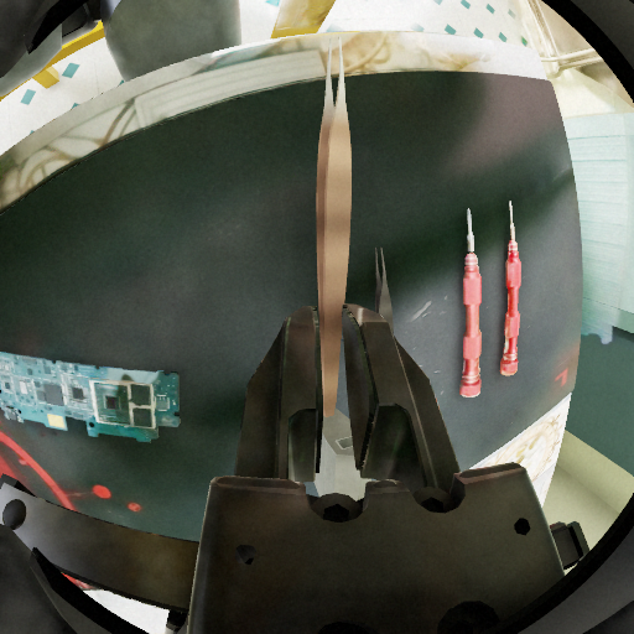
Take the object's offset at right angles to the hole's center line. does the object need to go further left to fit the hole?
no

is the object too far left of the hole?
yes

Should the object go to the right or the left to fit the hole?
It should go to the right.

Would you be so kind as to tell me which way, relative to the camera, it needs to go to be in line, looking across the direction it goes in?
Toward the camera

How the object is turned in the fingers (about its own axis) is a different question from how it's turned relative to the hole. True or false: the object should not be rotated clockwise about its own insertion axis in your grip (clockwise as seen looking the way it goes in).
False
